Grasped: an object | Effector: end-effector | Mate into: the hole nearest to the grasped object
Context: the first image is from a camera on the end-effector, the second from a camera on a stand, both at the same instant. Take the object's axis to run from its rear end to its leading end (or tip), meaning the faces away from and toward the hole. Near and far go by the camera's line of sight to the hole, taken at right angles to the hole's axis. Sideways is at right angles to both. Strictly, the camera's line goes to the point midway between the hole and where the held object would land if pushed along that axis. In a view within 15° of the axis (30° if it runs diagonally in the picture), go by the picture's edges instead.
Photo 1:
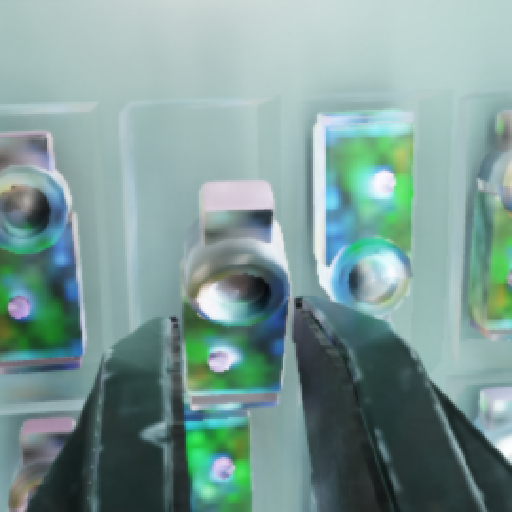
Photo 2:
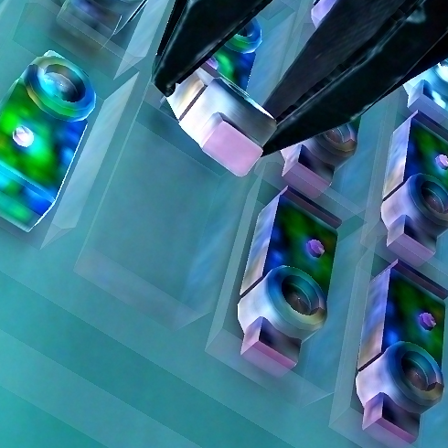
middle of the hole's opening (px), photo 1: (204, 248)
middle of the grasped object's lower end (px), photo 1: (232, 279)
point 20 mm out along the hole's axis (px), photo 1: (222, 284)
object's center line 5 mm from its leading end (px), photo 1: (235, 309)
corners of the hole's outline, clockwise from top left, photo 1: (118, 100), (280, 94), (281, 381), (132, 391)
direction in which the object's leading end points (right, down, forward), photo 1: [-0.04, -0.70, 0.71]
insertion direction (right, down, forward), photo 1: [-0.09, -0.23, 0.97]
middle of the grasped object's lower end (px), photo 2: (204, 137)
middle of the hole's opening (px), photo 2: (178, 192)
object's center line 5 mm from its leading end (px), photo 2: (224, 111)
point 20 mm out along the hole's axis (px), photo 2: (251, 116)
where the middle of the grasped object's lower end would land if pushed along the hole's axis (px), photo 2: (168, 175)
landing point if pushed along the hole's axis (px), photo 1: (221, 261)
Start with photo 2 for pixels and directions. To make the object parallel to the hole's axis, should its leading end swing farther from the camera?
yes
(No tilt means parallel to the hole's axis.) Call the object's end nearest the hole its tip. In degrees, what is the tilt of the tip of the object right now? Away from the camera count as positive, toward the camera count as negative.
-31°
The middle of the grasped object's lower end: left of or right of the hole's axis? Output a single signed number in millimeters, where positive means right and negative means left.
-2.9
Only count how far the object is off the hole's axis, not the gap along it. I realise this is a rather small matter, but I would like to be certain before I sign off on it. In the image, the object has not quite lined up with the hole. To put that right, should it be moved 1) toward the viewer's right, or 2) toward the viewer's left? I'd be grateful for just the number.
1
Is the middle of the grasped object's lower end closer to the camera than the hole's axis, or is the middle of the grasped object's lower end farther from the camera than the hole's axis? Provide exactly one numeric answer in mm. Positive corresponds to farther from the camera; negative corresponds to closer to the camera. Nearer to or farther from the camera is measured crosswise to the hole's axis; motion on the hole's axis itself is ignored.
+1.3
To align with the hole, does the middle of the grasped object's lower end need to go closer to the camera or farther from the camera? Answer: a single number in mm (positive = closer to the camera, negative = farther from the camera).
+1.3
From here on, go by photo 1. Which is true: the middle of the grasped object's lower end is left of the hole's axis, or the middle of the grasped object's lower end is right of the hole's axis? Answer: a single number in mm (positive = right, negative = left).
+2.5
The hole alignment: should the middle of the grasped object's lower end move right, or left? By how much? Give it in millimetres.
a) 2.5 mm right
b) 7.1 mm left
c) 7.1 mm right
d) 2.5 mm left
d
